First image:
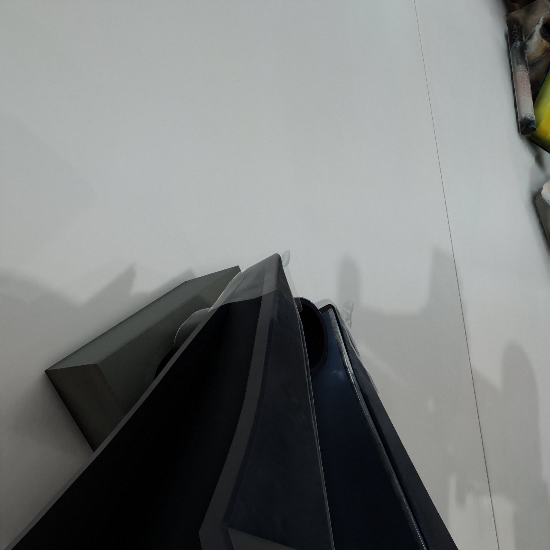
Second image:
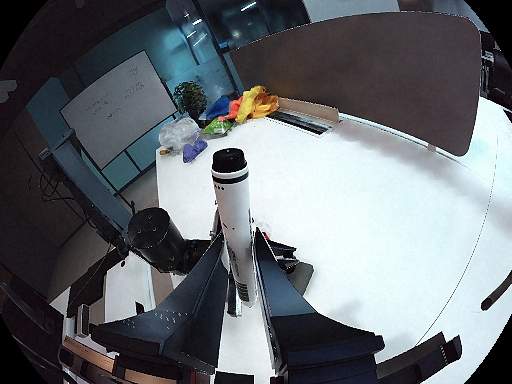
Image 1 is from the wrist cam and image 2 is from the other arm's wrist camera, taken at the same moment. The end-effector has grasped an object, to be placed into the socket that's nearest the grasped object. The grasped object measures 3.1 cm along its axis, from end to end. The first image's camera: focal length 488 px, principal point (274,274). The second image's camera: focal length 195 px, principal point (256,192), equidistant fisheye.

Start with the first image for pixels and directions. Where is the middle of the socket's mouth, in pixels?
(188,382)

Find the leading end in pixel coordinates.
(200,346)

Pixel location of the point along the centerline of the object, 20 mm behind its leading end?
(263,337)

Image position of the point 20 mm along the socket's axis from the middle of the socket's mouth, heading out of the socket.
(246,378)

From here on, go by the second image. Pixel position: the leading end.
(292,263)

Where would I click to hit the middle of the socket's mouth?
(289,268)

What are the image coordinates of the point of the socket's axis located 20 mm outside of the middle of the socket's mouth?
(287,263)

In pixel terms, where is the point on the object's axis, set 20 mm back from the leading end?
(289,257)

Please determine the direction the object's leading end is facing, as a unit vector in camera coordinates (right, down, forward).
[0.35, 0.69, 0.63]

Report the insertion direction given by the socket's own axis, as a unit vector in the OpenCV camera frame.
[0.35, 0.69, 0.63]

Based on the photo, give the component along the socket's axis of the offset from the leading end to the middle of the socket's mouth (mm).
7

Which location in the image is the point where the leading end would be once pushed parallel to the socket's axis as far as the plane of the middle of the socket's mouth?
(293,264)

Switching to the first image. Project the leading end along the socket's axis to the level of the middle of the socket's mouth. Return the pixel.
(182,349)

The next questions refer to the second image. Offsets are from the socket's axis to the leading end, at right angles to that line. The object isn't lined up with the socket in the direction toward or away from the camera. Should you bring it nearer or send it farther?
Nearer

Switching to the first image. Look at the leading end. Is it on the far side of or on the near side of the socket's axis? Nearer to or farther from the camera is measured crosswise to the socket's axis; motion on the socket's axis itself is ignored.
near side
